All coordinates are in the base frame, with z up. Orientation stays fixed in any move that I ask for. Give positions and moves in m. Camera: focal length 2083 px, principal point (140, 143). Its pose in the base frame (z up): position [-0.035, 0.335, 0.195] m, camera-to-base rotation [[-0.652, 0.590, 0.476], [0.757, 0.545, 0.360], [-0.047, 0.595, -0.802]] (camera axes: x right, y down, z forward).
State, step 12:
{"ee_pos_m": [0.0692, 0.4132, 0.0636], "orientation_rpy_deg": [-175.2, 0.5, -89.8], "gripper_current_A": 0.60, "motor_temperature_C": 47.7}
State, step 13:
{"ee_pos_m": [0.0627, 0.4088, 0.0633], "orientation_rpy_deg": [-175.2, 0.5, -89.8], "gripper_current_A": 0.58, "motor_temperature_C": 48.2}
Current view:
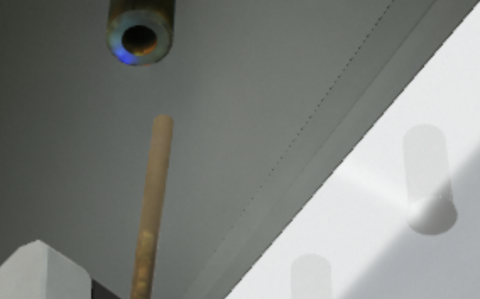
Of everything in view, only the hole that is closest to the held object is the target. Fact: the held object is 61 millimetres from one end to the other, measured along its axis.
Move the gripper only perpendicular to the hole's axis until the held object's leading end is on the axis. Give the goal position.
[0.0627, 0.4050, 0.0633]
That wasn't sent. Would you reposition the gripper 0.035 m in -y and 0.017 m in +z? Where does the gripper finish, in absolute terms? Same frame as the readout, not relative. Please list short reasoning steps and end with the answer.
Now at [0.0627, 0.4088, 0.0633]
Move by [0.0000, -0.0350, 0.0170]
x: 0.0627 + 0.0000 = 0.0627
y: 0.4088 - 0.0350 = 0.3738
z: 0.0633 + 0.0170 = 0.0803
=> [0.0627, 0.3738, 0.0803]
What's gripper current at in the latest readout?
0.58 A
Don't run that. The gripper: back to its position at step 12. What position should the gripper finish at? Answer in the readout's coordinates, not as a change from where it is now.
[0.0692, 0.4132, 0.0636]
